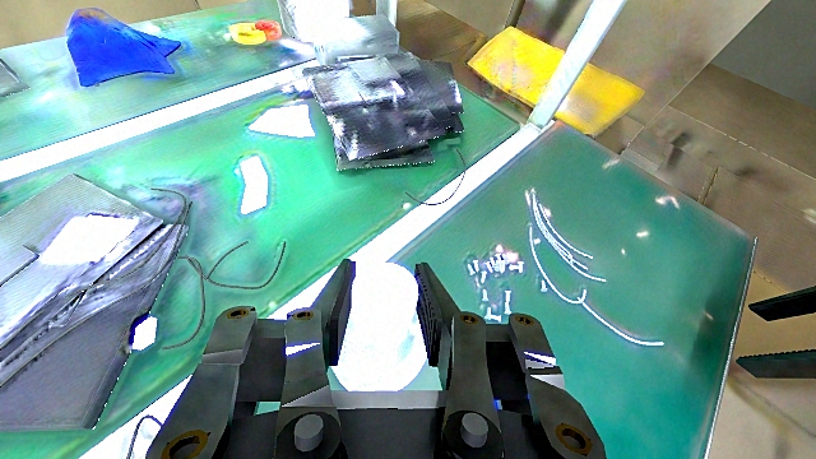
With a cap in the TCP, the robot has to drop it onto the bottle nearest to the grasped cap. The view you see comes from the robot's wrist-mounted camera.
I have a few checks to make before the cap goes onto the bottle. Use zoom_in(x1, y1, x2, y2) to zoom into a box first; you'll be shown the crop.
zoom_in(310, 260, 440, 390)
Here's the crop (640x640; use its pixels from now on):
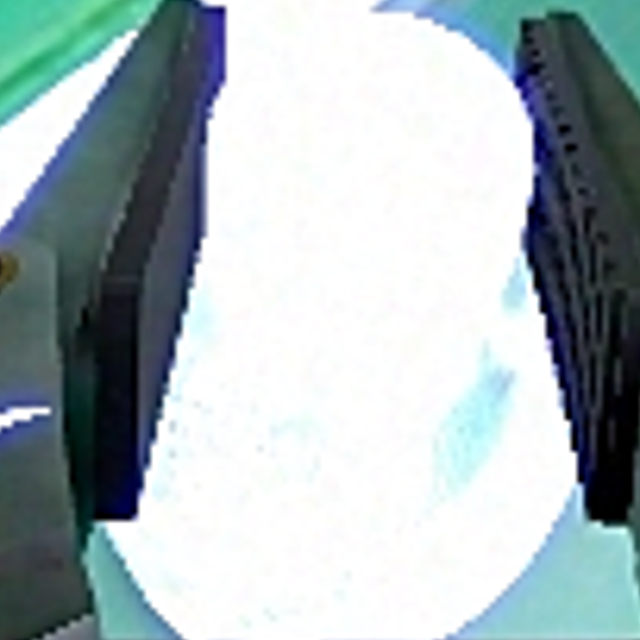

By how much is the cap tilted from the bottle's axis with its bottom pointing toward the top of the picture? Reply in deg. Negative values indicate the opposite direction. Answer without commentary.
-13

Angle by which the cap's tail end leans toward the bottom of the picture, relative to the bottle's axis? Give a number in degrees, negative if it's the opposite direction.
-13
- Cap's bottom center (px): (365, 215)
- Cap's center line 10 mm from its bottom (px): (369, 168)
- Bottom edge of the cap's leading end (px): (359, 369)
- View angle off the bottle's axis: 14 degrees
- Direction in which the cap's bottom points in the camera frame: [-0.11, 0.70, 0.70]

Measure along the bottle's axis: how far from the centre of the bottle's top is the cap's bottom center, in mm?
Hard to tell from nearly end-on: probably 17 to 36 mm. A side view would help.
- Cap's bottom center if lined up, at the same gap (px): (383, 219)
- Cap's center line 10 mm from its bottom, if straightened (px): (369, 188)
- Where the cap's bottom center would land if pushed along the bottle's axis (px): (356, 272)
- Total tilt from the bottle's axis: 13 degrees
